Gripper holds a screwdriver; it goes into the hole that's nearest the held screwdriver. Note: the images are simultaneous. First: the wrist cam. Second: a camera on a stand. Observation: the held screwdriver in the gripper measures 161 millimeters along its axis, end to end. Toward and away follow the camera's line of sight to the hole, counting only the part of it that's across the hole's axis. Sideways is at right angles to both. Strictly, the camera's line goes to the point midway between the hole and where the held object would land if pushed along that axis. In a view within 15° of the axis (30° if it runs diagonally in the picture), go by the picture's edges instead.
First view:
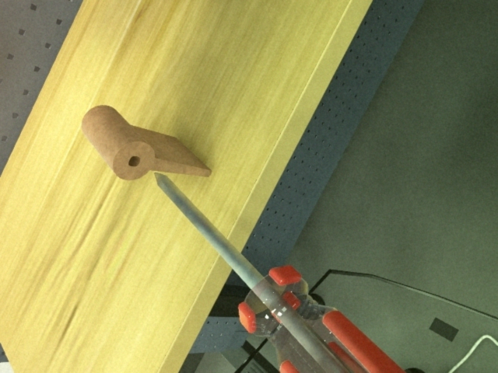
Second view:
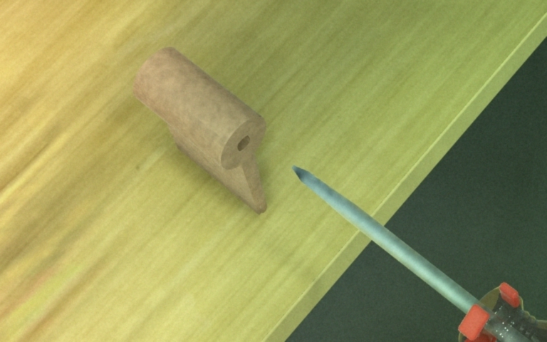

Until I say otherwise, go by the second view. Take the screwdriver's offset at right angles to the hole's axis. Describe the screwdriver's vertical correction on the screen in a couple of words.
Move it down
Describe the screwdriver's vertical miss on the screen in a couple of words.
Too far up
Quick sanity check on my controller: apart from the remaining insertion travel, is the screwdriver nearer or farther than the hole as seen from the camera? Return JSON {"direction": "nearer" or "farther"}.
{"direction": "farther"}
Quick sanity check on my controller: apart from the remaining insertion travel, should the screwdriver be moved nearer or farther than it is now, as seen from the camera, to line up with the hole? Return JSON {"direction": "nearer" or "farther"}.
{"direction": "nearer"}
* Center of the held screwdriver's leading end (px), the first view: (155,173)
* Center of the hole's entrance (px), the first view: (134,161)
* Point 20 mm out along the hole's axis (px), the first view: (153,182)
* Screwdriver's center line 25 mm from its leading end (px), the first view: (183,203)
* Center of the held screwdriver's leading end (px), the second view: (293,166)
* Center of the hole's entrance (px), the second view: (243,143)
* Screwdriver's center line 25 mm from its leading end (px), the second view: (349,210)
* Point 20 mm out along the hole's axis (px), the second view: (286,177)
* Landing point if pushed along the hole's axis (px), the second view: (252,134)
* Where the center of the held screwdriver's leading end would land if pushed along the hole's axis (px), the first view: (137,153)
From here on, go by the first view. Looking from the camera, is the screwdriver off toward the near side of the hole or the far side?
Near side
